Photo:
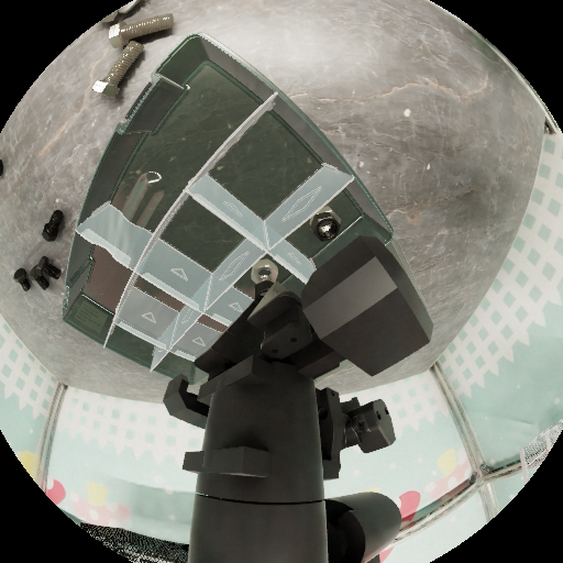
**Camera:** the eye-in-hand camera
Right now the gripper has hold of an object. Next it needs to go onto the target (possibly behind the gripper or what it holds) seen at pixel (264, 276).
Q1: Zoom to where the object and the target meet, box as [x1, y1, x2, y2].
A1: [210, 210, 320, 320]
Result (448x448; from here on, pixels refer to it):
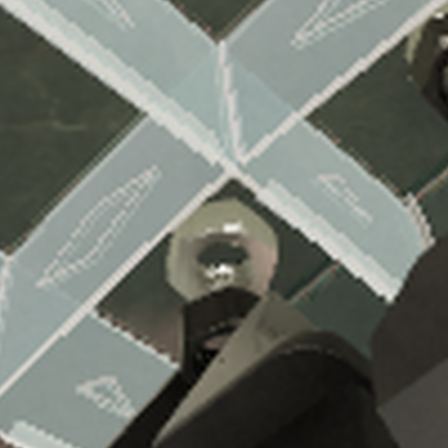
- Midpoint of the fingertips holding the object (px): x=244, y=335

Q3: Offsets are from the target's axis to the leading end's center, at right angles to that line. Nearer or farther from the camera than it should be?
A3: farther

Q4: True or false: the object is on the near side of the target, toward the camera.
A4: False
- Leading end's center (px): x=227, y=323
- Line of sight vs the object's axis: 44 degrees

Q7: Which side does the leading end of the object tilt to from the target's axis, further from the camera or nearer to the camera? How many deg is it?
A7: Nearer, 3 degrees
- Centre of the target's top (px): x=223, y=272
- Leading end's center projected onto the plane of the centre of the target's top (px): x=222, y=279
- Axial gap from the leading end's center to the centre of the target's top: 15.7 mm

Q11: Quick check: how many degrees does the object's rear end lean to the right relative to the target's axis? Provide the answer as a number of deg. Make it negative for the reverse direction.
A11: 1
